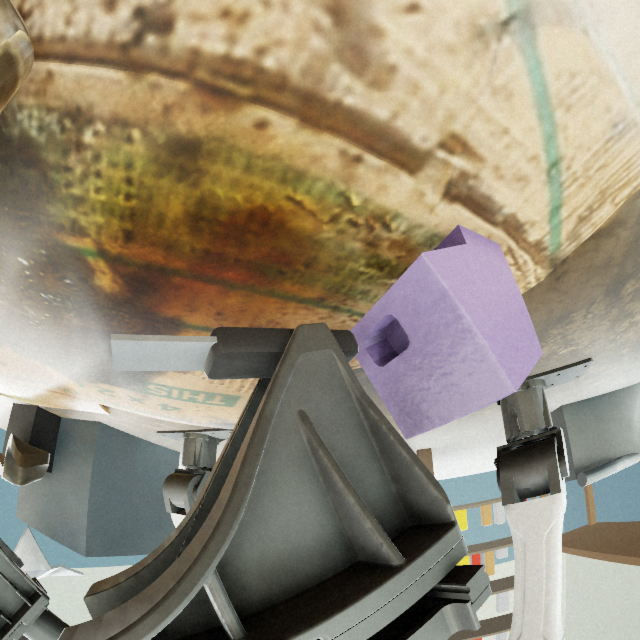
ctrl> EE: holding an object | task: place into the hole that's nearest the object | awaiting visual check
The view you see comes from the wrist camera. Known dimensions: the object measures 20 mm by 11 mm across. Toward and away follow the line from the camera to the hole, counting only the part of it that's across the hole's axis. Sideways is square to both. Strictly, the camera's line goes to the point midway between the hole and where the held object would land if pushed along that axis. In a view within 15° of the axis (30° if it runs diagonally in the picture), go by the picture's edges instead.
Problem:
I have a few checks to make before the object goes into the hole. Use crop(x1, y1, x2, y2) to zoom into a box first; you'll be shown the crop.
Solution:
crop(160, 220, 490, 550)
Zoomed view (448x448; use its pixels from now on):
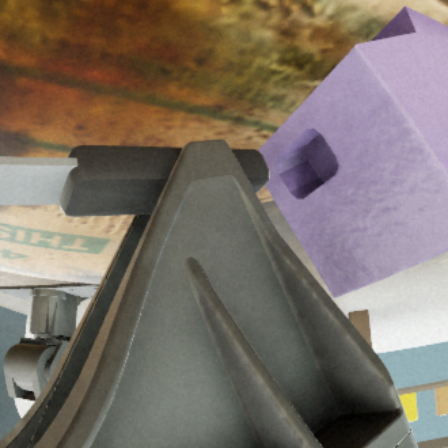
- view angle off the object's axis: 52°
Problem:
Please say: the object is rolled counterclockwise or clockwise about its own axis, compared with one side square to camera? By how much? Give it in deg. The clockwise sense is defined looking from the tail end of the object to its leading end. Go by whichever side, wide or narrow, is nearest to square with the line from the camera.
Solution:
counterclockwise, 30°
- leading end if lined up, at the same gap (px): (275, 179)
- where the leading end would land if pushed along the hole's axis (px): (283, 166)
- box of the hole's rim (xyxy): [276, 128, 337, 199]
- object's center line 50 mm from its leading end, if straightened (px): (99, 245)
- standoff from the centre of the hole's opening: 1.26 cm
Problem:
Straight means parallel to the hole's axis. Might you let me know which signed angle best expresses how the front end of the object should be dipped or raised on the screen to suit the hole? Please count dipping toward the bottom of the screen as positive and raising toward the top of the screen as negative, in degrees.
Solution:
-17°
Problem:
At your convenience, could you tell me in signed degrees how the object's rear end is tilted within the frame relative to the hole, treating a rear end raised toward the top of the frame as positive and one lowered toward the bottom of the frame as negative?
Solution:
+17°
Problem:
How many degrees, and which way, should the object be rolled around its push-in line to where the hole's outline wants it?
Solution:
5° clockwise.
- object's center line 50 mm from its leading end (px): (87, 182)
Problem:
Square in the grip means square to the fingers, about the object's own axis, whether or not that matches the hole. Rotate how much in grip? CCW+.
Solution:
-6°
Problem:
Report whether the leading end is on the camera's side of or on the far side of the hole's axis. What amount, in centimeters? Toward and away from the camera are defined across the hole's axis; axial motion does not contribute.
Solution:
far side, 0.92 cm
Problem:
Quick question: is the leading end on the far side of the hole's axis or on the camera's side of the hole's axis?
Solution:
far side
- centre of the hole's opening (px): (305, 165)
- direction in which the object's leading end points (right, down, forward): [0.84, 0.04, 0.55]
